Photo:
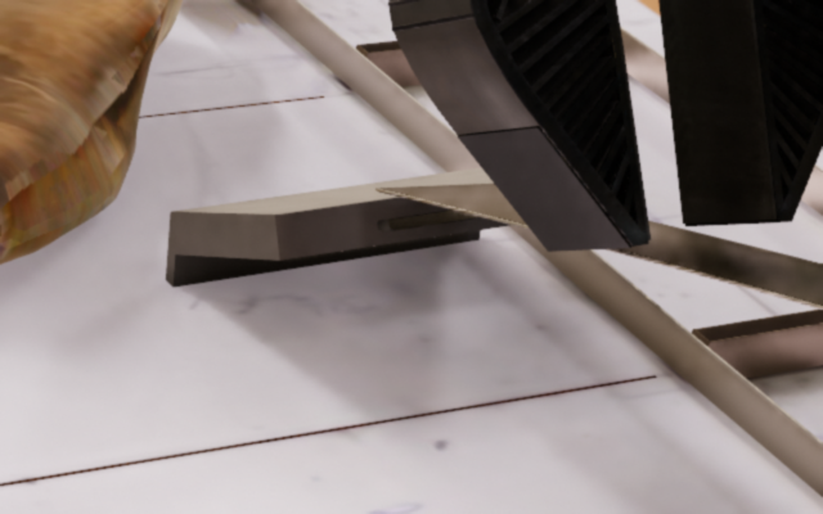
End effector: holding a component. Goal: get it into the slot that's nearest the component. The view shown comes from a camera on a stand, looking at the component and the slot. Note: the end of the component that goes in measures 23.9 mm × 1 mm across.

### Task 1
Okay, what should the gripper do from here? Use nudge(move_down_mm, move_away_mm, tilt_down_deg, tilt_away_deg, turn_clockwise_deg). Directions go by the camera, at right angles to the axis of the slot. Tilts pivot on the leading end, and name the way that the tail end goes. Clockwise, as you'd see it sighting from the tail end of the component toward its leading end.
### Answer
nudge(5.0, 5.8, -7, -2, -5)

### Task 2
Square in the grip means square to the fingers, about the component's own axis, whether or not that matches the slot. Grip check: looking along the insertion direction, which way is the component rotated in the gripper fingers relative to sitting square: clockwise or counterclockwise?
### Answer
Clockwise

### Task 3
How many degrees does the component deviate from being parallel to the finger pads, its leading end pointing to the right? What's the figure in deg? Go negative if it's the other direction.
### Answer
-1.8
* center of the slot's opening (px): (449, 216)
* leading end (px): (433, 187)
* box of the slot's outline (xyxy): [388, 202, 509, 230]
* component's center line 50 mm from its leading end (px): (594, 229)
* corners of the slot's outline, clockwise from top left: (388, 220), (508, 202), (509, 212), (389, 230)
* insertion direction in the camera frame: [-0.49, -0.02, 0.87]
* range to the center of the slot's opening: 54.8 cm
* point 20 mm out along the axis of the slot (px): (507, 217)
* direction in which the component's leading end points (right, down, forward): [-0.52, -0.15, 0.84]
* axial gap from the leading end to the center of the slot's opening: 4.4 mm
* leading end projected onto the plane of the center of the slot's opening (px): (421, 187)
